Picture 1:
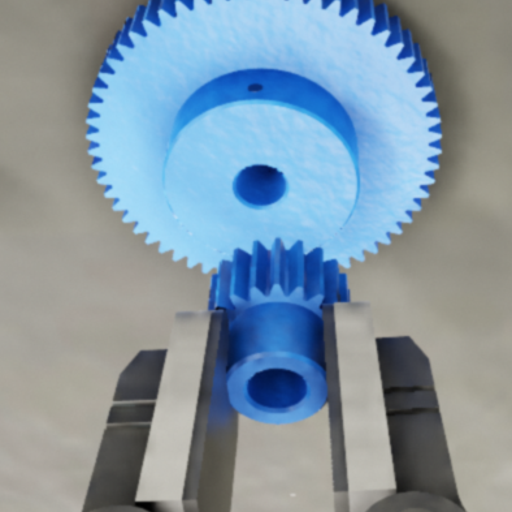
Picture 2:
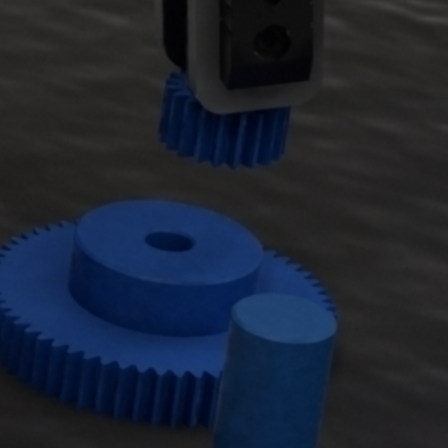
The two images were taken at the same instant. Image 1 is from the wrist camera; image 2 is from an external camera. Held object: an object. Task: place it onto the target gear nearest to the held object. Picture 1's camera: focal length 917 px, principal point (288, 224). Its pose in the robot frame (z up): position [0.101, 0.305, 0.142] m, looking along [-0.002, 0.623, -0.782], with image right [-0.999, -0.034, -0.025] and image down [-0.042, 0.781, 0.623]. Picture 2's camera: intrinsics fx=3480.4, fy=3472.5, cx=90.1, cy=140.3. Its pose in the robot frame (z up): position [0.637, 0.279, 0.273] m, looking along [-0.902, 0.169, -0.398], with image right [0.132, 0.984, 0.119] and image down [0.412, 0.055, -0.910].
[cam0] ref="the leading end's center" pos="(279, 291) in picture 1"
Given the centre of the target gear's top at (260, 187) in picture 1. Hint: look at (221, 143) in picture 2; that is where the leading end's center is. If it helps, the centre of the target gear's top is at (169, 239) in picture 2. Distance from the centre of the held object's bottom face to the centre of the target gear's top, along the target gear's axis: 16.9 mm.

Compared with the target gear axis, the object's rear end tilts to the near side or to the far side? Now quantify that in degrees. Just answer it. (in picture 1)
0.3° to the far side
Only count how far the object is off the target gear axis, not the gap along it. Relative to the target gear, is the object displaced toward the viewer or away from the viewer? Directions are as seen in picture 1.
Away from the viewer
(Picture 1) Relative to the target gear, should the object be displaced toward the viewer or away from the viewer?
Toward the viewer
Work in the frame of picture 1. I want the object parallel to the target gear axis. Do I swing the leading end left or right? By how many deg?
0.8° right
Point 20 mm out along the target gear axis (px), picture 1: (254, 267)
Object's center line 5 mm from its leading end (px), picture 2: (225, 116)
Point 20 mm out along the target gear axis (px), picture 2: (184, 134)
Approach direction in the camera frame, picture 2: [-0.12, 0.91, 0.40]
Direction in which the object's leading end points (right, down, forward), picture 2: [-0.12, 0.92, 0.38]
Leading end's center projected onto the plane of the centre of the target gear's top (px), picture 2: (207, 232)
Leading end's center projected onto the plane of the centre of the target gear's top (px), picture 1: (282, 223)
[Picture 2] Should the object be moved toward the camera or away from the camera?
toward the camera
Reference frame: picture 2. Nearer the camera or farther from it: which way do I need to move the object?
Nearer the camera.
